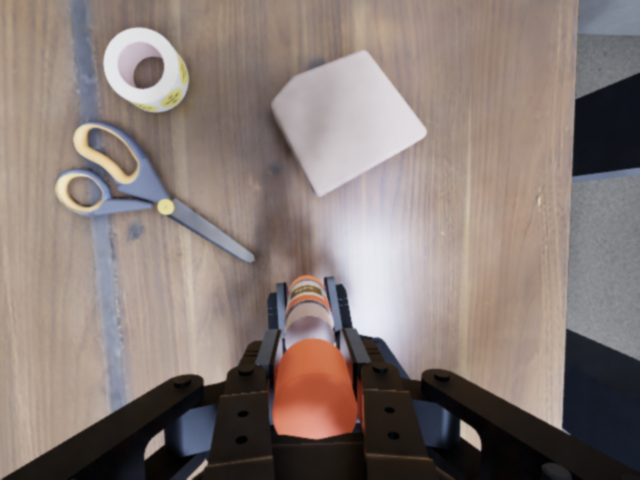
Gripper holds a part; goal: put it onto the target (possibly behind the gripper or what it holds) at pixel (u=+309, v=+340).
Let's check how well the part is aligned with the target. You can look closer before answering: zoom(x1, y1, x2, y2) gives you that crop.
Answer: zoom(240, 290, 420, 470)
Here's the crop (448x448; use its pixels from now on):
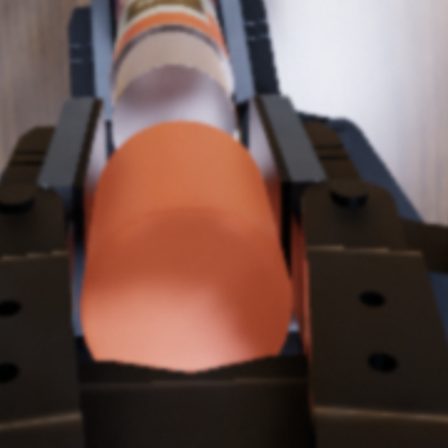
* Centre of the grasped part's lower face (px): (180, 203)
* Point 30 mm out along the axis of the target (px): (177, 197)
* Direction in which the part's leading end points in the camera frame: [-0.05, -0.08, 1.00]
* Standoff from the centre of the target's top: 28.5 mm
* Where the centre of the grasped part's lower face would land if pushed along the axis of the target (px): (176, 134)
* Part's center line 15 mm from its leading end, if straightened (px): (183, 253)
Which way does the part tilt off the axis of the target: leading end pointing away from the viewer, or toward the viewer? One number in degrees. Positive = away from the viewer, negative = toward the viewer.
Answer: 0
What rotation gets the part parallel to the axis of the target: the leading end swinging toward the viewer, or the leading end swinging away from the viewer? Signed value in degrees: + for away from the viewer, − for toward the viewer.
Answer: 0
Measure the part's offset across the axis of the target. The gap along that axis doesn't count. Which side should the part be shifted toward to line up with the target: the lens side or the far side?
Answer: the lens side
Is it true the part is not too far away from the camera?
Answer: No
